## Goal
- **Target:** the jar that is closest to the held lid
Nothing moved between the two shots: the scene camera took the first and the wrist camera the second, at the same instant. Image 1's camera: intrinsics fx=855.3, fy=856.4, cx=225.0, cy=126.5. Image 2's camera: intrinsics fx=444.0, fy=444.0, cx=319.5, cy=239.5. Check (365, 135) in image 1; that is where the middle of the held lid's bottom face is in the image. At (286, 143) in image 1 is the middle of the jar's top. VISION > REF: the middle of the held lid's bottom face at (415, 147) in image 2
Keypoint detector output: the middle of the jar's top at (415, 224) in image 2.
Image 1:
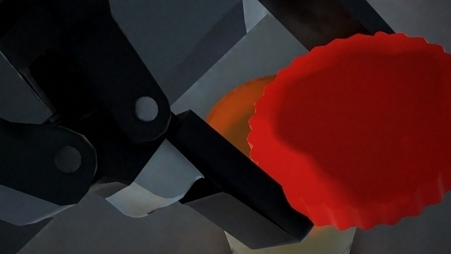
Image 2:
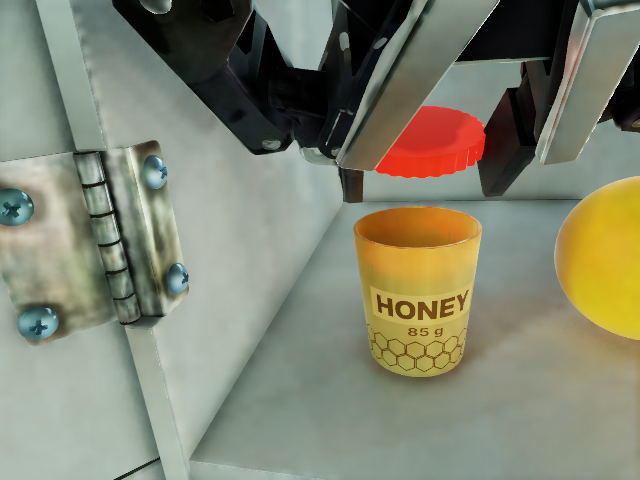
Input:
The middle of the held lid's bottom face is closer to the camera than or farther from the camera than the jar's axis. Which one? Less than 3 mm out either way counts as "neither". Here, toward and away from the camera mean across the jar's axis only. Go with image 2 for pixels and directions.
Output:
farther
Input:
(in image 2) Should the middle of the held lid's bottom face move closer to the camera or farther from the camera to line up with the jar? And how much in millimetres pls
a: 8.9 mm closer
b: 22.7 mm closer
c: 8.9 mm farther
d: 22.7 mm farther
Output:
b
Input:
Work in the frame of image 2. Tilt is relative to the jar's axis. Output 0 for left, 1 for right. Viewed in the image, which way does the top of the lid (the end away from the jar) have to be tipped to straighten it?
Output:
0
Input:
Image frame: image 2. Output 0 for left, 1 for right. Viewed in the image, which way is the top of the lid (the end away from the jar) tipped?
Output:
1
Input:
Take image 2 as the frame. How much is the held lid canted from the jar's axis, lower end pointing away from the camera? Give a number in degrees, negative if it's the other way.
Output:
15
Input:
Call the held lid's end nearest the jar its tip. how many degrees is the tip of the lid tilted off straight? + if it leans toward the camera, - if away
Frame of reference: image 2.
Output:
-15°
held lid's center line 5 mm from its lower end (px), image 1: (360, 121)
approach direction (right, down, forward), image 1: [0.09, 0.56, 0.82]
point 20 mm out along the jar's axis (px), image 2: (415, 170)
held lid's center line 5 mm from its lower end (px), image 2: (416, 135)
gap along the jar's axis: 23.7 mm
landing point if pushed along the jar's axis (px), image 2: (415, 206)
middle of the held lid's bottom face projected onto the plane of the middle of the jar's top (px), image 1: (360, 189)
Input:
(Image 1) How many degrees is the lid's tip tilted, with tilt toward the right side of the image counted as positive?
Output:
14°
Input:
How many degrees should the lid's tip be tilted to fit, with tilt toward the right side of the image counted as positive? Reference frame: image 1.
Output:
-14°
